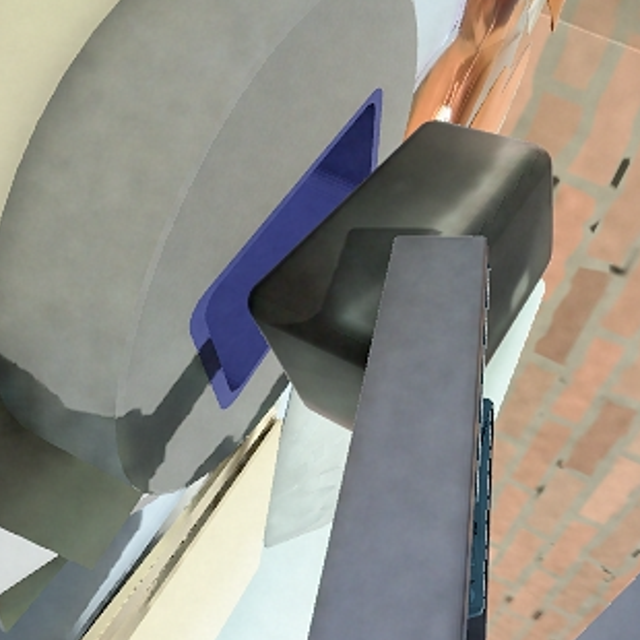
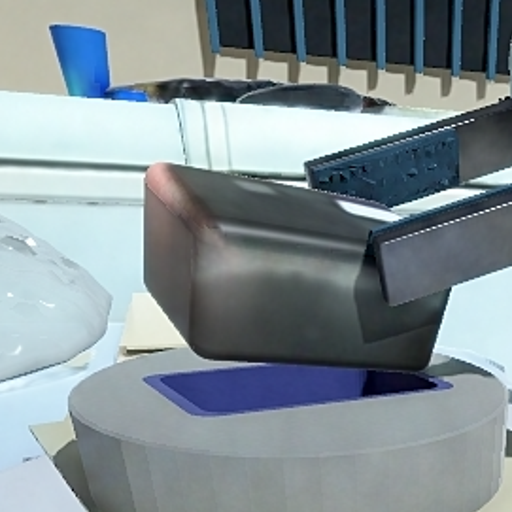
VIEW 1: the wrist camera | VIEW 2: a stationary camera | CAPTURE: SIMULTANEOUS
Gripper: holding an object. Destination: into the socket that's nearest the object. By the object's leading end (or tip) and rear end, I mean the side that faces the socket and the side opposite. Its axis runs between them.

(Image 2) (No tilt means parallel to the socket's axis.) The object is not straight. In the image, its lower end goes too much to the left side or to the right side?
left

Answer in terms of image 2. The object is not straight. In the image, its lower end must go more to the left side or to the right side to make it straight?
right

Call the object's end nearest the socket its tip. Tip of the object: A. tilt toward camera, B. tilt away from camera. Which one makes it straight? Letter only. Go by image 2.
A

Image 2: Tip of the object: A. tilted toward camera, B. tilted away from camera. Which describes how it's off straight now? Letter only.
B

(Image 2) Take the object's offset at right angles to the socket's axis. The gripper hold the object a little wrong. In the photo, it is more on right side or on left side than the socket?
Left side

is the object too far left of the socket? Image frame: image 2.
yes

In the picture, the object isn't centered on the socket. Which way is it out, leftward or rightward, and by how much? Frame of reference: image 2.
Leftward, 2.0 mm

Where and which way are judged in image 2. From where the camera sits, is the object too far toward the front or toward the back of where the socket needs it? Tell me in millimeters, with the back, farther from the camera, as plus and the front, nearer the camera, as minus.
-3.1 mm

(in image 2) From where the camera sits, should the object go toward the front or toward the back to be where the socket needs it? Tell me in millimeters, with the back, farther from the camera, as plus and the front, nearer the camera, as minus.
+3.1 mm

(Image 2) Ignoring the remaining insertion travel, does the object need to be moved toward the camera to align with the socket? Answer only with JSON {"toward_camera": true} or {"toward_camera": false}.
{"toward_camera": false}
